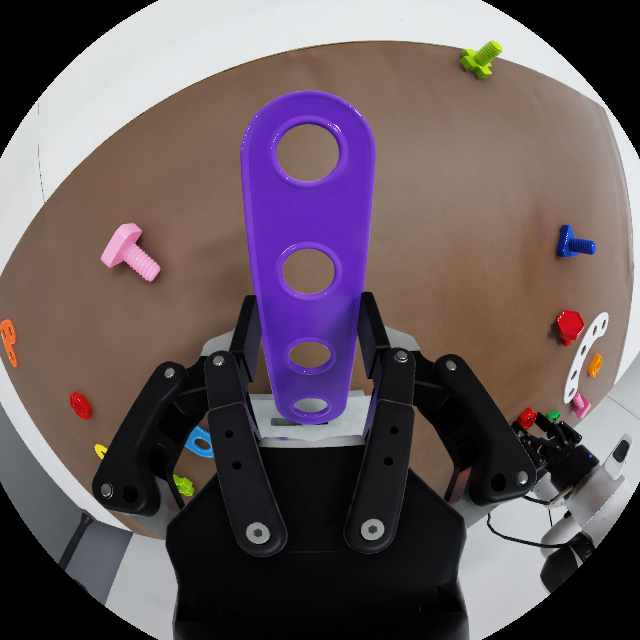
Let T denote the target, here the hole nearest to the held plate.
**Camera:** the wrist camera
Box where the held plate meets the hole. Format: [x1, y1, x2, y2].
[170, 200, 480, 510]
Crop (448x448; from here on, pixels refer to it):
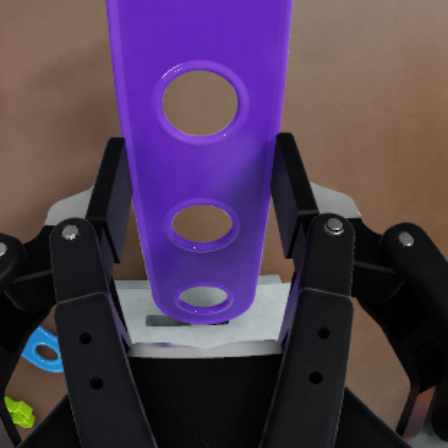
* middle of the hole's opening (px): (186, 320)
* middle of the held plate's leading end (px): (204, 322)
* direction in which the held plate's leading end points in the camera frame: [-0.02, 0.80, 0.60]
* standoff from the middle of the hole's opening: 11.3 mm
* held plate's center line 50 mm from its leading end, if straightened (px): (200, 275)
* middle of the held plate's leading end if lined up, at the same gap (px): (185, 311)
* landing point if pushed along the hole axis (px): (205, 329)
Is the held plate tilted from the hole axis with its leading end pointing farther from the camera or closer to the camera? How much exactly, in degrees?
closer, 4 degrees
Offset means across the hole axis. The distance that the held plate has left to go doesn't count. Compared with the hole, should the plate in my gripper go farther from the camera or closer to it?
It should go farther from the camera.
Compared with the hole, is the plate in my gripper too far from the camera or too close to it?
It's too close to the camera.
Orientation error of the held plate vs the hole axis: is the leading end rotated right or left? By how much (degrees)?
left, 2 degrees
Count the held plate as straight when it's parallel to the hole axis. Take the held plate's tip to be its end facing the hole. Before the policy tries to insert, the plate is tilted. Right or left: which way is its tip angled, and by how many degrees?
Left, 2 degrees
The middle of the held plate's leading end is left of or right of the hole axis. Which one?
right
